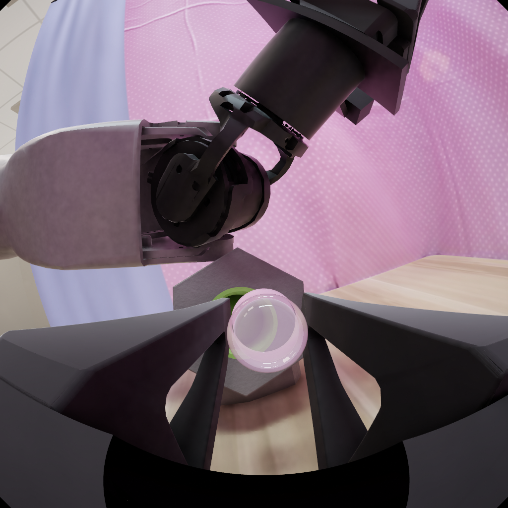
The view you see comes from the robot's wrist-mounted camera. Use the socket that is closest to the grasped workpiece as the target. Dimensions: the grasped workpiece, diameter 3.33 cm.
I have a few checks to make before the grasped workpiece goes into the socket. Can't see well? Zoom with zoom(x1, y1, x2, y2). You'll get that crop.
zoom(180, 220, 370, 410)
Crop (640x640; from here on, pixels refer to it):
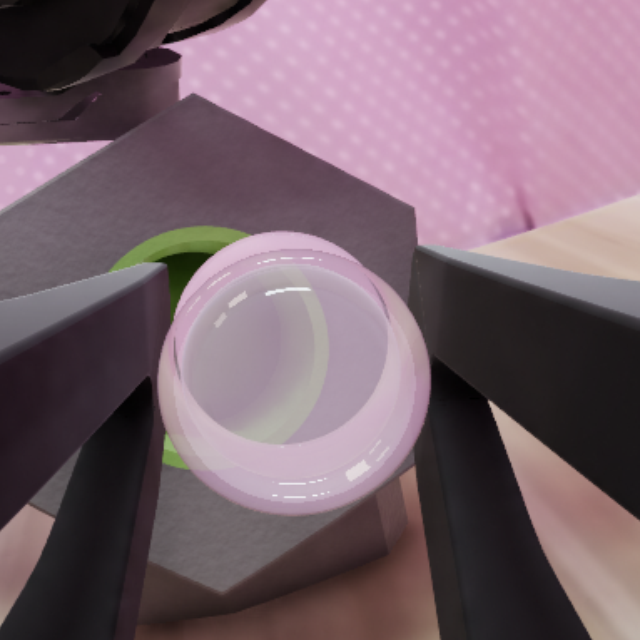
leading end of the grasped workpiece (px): (282, 340)
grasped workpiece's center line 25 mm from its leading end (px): (285, 356)
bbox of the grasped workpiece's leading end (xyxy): [172, 231, 391, 447]
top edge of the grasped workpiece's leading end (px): (281, 231)
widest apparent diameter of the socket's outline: 219 px
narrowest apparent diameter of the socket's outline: 215 px
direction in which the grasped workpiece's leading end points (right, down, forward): [0.02, 0.20, 0.98]

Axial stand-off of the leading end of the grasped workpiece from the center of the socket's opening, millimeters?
Hard to tell when looking along the axis: probably 0 to 6 mm. A side view would settle it.
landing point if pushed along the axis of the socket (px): (278, 339)
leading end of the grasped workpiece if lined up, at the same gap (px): (208, 351)

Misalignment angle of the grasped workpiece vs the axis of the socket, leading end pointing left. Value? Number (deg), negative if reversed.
-8

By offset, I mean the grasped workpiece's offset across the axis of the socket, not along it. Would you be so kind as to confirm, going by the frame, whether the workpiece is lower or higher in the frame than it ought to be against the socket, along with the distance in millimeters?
Higher, 1.5 mm

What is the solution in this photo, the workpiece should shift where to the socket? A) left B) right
A

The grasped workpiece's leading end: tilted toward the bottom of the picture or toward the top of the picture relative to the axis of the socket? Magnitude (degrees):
up, 1°
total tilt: 8°
